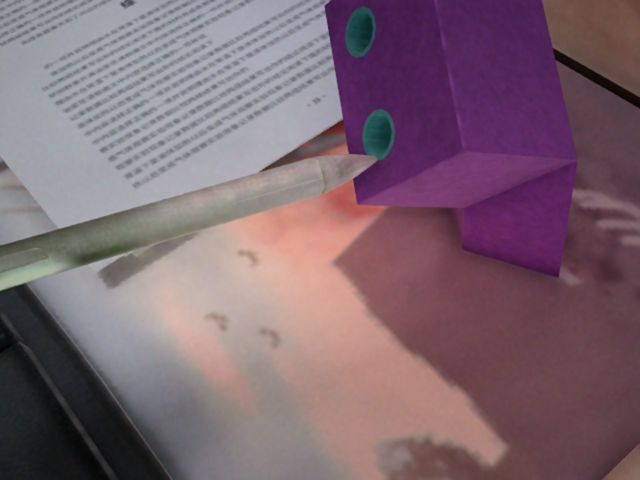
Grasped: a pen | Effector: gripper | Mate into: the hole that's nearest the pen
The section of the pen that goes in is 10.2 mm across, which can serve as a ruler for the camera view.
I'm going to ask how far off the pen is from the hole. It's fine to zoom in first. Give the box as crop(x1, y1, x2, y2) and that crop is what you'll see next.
crop(260, 50, 460, 250)
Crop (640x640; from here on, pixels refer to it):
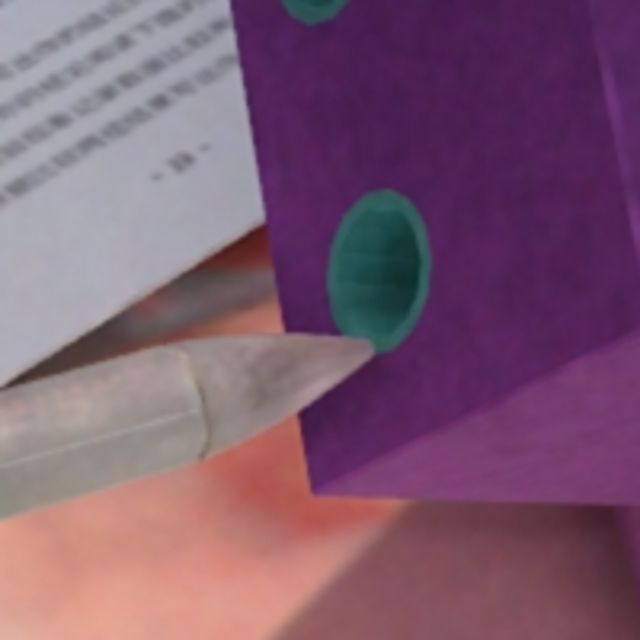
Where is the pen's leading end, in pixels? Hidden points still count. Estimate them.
[370, 347]
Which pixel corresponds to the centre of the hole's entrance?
[377, 272]
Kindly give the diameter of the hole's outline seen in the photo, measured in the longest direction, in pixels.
134
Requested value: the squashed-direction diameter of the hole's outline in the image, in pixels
83
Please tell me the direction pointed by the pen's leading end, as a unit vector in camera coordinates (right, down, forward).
[0.90, -0.29, 0.33]
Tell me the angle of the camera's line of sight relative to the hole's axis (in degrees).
51.6
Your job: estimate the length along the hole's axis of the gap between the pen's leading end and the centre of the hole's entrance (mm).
5.4
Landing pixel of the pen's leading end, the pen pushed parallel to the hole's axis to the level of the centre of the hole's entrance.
[419, 351]
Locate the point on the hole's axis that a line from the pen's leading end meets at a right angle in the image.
[328, 267]
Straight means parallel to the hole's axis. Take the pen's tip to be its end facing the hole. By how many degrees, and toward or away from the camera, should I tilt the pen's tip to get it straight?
12.7 degrees, away from the camera.
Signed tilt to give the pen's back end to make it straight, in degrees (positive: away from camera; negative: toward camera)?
-12.7°
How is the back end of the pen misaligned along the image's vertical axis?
Tilted down
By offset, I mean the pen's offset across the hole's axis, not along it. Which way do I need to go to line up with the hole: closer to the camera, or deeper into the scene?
Deeper into the scene.
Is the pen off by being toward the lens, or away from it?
Toward the lens, 6.6 mm.
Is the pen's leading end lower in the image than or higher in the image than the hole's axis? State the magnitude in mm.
6.5 mm lower
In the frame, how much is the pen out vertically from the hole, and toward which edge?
6.5 mm, toward the bottom edge
